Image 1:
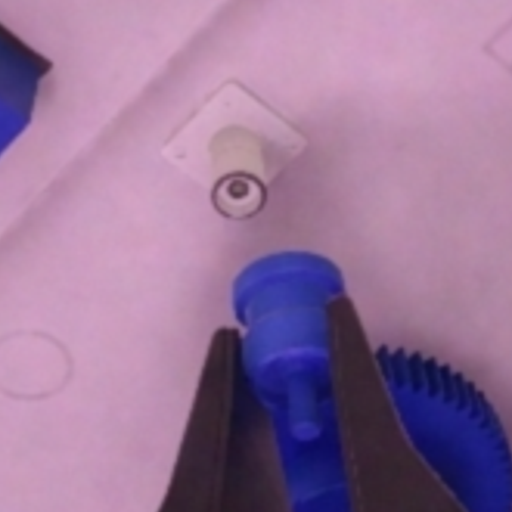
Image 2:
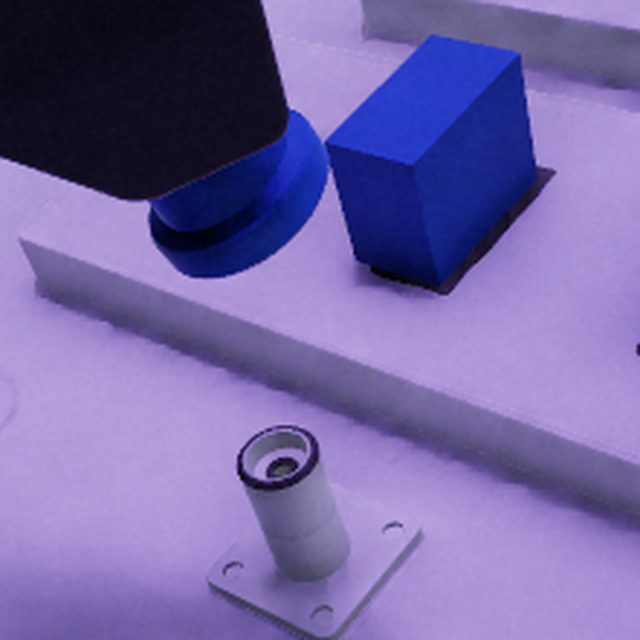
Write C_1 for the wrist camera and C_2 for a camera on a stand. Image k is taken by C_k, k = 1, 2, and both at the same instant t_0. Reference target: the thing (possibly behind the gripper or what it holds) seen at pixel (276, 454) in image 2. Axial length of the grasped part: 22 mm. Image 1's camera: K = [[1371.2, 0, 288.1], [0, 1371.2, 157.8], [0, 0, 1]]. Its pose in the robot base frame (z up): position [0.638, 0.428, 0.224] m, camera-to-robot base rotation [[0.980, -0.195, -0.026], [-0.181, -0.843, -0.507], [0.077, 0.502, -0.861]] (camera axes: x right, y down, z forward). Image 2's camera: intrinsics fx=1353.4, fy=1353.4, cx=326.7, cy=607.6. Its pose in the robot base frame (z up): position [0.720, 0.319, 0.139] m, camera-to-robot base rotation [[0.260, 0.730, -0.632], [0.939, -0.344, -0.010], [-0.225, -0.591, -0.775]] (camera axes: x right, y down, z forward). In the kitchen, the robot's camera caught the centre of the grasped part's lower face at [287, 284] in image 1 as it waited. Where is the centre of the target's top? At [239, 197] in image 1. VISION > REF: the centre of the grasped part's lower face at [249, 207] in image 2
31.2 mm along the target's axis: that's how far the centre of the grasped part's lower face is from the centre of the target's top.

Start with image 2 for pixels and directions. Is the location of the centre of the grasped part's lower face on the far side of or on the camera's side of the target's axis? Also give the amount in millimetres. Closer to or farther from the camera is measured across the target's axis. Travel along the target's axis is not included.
6 mm to the camera's side
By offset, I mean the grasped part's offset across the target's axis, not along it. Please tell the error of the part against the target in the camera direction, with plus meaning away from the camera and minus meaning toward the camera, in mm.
-6 mm
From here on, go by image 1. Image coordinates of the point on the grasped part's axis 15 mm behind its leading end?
[300, 381]
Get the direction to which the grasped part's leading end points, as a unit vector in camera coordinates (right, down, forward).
[-0.11, -0.73, 0.67]
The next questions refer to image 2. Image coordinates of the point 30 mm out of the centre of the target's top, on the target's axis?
[181, 201]
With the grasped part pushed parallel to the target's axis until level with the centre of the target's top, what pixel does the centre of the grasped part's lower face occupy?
[338, 478]
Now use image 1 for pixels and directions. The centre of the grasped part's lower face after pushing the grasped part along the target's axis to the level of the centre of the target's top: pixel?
[271, 163]
